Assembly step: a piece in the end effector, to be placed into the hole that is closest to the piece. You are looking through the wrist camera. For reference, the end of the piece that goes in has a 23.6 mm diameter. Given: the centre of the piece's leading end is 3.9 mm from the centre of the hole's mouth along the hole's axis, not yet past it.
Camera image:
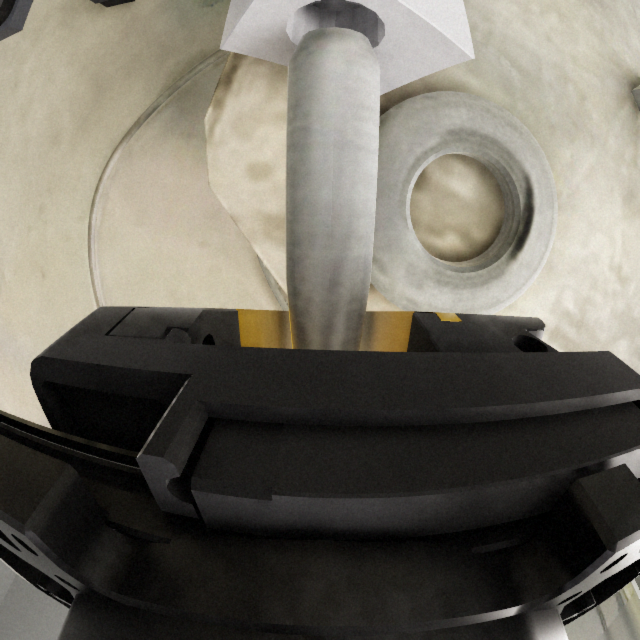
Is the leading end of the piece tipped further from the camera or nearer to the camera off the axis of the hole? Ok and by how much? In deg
15° nearer

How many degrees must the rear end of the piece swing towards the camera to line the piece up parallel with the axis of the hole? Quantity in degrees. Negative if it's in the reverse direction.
15
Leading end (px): [334, 41]
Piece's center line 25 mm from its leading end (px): [332, 124]
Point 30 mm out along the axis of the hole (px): [332, 120]

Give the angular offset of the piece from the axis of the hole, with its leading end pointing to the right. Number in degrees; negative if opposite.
-1

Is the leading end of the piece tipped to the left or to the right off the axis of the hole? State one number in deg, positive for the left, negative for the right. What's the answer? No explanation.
1
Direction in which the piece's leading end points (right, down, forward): [0.02, -0.91, -0.42]
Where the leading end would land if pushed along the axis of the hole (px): [335, 31]
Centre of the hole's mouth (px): [335, 31]
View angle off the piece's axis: 65°
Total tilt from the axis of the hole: 15°
